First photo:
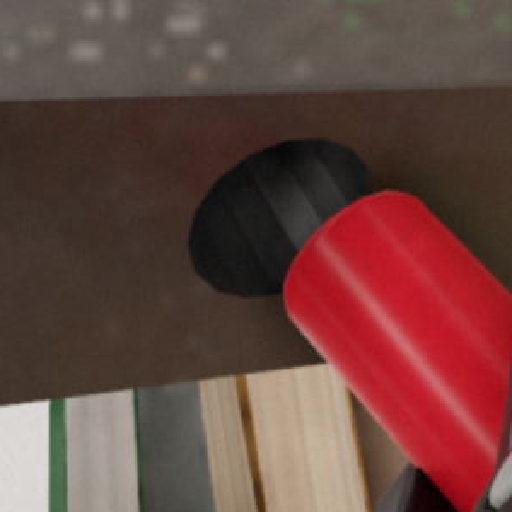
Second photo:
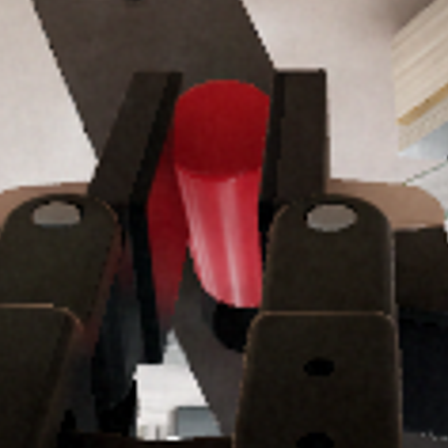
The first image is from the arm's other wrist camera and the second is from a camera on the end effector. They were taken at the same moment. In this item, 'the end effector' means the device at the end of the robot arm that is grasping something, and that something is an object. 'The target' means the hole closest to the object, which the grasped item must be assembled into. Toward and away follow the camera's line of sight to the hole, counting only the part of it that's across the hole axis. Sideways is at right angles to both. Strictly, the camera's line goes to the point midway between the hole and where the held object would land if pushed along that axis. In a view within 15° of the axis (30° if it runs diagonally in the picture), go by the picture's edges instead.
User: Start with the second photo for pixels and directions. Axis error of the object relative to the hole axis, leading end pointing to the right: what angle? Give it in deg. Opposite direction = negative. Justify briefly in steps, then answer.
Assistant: Leading end at [248, 265]
30 mm back along its center line: [229, 165]
If it were straight, that would be at [235, 225]
The difference has a component of 7.2 px to the left
At about 7.89 px/mm, that's 7.2 / 7.89 = 0.9 mm
Its tail end leans asin(0.9 / 30) = 2° that way, so its leading end points to the right
Final answer: 2
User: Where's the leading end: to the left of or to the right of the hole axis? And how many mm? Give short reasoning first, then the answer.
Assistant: Leading end at [248, 265], hole at [257, 300]
Gap along the axis ≈ 3.6 mm
Pushed straight in, it lands at [249, 269]
Its miss has a component of 8.5 px to the left
Scale that way ≈ 6.67 px/mm
Offset = 8.5 / 6.67 = 1.3 mm
Final answer: 1.3 mm left
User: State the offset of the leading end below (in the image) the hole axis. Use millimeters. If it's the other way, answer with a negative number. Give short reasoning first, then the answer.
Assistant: Leading end at [248, 265], hole at [257, 300]
Gap along the axis ≈ 3.6 mm
Pushed straight in, it lands at [249, 269]
Its miss has a component of 30.6 px toward the top of the picture
Scale that way ≈ 6.4 px/mm
Offset = 30.6 / 6.4 = 4.8 mm
Final answer: -4.8
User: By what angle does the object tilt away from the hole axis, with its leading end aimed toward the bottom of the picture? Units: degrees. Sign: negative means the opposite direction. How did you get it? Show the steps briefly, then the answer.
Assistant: Leading end at [248, 265]
30 mm back along its center line: [229, 165]
If it were straight, that would be at [235, 225]
The difference has a component of 62.0 px toward the top of the picture
At about 7.54 px/mm, that's 62.0 / 7.54 = 8.2 mm
Its tail end leans asin(8.2 / 30) = 16° that way, so its leading end points toward the bottom of the picture
Final answer: 16
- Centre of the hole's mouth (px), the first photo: [283, 220]
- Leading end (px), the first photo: [346, 250]
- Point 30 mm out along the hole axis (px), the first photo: [436, 477]
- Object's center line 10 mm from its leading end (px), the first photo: [417, 328]
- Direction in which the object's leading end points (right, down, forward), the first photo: [-0.62, -0.59, 0.53]
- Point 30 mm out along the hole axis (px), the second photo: [246, 267]
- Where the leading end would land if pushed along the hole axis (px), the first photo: [330, 224]
